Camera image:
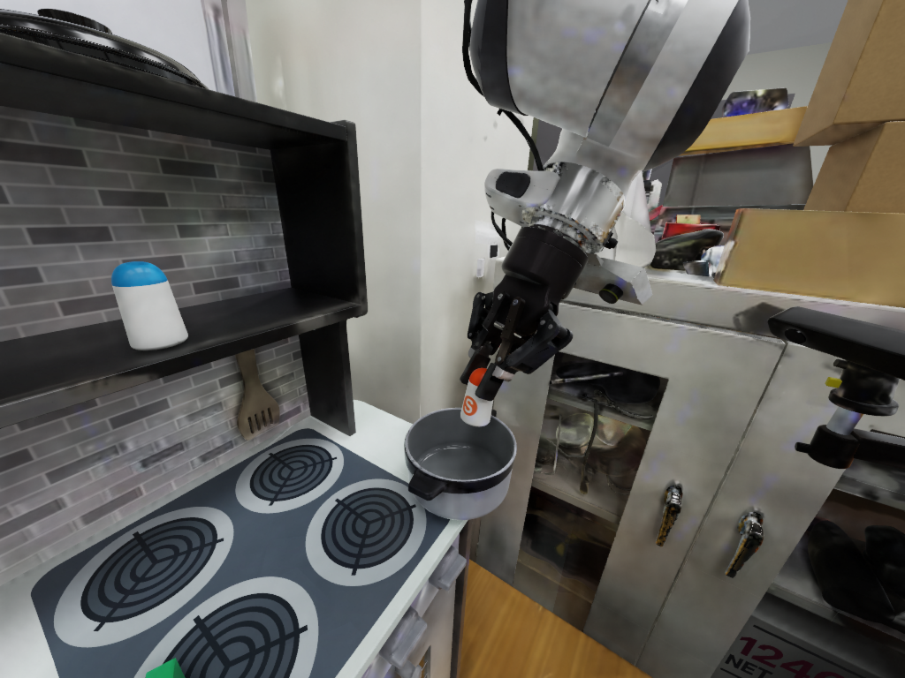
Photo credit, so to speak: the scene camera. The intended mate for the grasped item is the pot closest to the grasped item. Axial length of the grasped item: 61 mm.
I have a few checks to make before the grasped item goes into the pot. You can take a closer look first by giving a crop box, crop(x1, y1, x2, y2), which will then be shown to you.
crop(350, 320, 560, 530)
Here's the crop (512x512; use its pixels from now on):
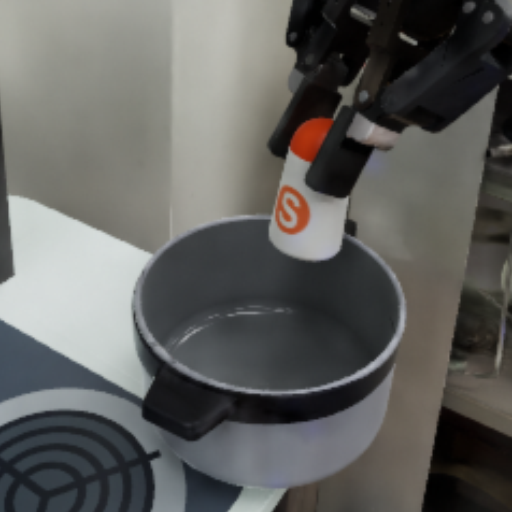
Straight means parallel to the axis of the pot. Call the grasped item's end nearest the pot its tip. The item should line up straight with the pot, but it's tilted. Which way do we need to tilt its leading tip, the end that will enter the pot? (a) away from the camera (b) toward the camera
a
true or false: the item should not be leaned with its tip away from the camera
false
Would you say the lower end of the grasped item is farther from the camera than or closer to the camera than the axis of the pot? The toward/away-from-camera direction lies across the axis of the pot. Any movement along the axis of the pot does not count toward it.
Farther
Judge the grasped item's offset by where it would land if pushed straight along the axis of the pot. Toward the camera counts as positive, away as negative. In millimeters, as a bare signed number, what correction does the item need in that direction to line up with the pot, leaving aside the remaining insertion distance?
6.1
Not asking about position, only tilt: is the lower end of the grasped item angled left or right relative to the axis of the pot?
Left
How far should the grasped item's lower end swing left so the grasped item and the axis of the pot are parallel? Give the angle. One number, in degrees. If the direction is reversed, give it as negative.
-7
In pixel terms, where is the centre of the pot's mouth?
(270, 290)
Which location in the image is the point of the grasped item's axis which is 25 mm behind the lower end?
(313, 194)
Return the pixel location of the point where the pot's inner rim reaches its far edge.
(276, 217)
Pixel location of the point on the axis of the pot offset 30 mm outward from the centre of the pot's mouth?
(272, 236)
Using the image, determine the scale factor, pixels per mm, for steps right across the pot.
2.2
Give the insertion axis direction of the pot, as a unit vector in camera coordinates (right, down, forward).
[-0.03, 0.93, 0.37]
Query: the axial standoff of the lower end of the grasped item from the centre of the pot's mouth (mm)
23.6
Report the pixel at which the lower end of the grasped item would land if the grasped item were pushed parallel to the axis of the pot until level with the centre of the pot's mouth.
(300, 284)
